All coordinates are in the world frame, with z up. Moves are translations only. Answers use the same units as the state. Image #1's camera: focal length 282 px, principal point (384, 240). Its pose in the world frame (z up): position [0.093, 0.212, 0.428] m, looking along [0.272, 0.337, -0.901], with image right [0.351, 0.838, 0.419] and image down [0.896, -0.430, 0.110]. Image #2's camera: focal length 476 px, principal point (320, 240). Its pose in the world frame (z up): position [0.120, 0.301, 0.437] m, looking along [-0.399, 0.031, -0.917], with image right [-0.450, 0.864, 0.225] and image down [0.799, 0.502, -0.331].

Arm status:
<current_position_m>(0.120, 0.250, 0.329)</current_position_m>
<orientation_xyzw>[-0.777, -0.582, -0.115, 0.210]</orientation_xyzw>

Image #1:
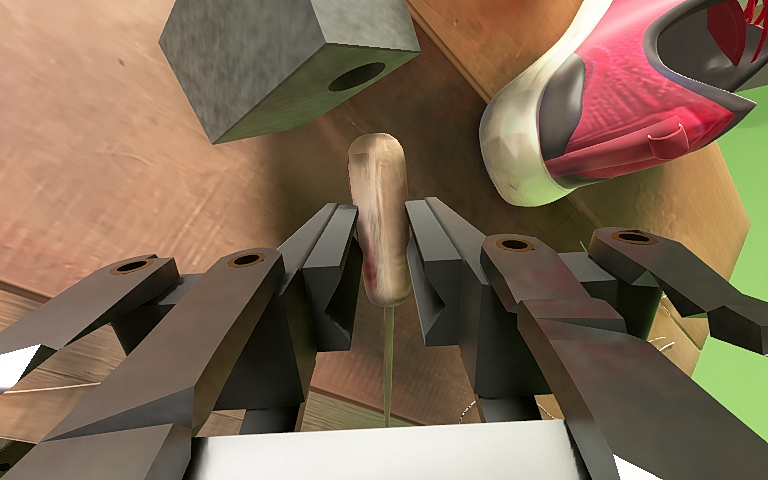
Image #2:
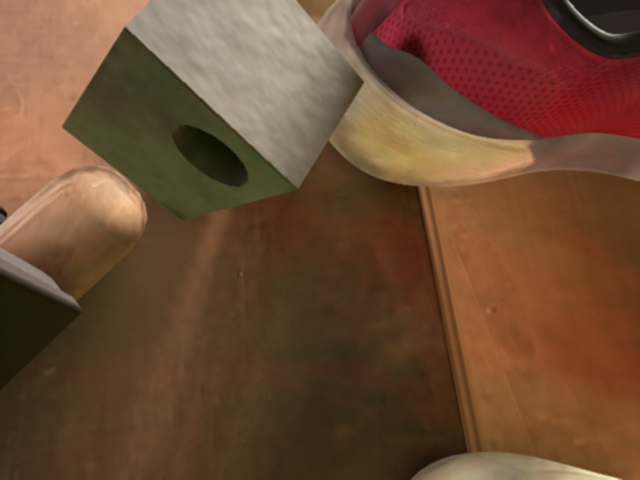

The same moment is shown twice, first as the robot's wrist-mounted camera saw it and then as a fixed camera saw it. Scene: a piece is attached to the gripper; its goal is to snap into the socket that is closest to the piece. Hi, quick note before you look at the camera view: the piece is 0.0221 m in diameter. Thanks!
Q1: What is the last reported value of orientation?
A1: [-0.777, -0.582, -0.115, 0.210]
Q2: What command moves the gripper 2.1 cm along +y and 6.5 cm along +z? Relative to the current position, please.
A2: (0.000, 0.021, 0.065)
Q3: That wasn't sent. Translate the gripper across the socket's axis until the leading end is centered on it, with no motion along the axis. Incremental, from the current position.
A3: (0.000, 0.008, -0.013)
